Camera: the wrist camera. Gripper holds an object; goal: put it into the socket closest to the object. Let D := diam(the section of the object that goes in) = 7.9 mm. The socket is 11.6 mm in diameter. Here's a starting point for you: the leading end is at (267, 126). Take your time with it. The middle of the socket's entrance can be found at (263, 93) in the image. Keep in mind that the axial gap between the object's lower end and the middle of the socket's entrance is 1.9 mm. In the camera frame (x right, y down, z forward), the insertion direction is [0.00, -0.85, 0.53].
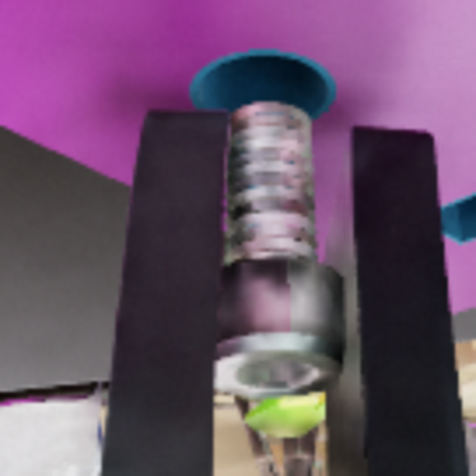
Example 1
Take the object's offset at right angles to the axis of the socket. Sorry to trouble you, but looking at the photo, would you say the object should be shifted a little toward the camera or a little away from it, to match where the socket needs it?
toward
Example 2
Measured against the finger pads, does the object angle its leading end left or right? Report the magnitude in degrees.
2° left
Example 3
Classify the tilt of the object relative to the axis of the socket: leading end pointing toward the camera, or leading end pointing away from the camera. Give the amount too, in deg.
0°
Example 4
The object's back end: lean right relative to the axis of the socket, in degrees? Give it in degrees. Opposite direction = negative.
1
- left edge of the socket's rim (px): (197, 94)
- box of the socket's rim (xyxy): [198, 55, 328, 127]
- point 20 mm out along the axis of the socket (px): (266, 299)
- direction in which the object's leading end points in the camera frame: [-0.01, -0.85, 0.53]
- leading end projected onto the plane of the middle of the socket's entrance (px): (267, 109)
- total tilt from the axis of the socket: 1°
